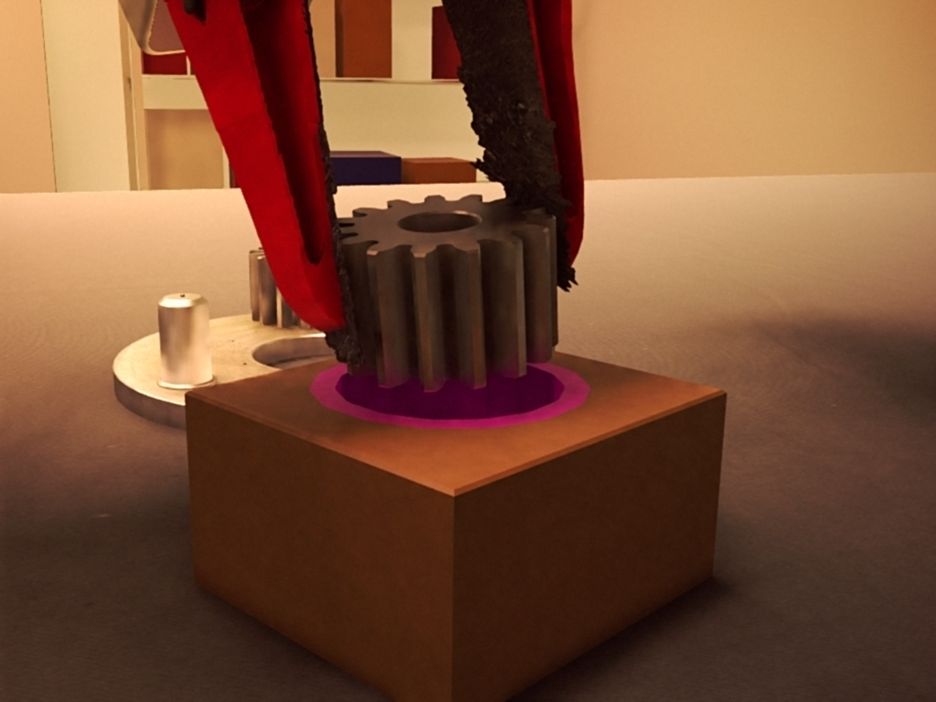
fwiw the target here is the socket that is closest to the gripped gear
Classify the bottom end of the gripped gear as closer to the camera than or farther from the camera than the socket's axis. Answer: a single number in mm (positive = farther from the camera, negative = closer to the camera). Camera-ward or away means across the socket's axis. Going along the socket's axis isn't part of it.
0.2
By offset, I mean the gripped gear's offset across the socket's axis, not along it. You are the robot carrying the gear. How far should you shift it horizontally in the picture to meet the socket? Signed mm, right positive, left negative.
+0.6 mm
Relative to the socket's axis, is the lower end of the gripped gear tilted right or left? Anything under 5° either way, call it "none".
none
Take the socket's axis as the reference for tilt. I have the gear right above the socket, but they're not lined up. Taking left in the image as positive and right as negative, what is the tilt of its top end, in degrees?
3.8°
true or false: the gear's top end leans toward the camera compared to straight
true
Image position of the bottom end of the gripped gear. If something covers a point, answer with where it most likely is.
[447, 347]
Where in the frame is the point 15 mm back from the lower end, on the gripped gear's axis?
[442, 273]
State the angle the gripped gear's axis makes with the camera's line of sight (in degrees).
68.5
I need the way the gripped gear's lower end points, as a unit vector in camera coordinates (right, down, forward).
[0.05, 0.93, 0.37]
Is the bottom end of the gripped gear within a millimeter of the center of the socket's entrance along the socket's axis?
No
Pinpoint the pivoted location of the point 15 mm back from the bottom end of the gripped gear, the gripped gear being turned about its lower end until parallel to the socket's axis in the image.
[448, 270]
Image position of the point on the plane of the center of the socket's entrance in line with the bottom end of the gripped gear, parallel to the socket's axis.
[446, 384]
